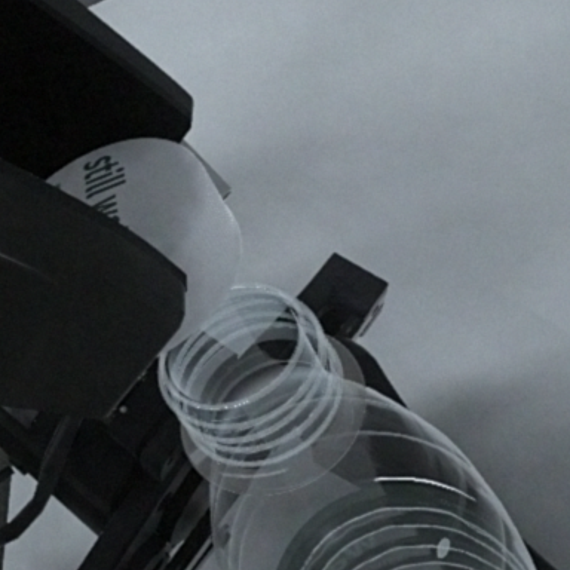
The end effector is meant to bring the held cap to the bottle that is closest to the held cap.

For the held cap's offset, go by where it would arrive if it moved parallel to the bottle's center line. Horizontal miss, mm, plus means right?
-6.6 mm

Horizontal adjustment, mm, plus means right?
6.6 mm

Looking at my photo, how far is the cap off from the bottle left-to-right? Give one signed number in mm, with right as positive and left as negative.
-6.6 mm

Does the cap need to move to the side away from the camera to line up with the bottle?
Yes

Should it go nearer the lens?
No
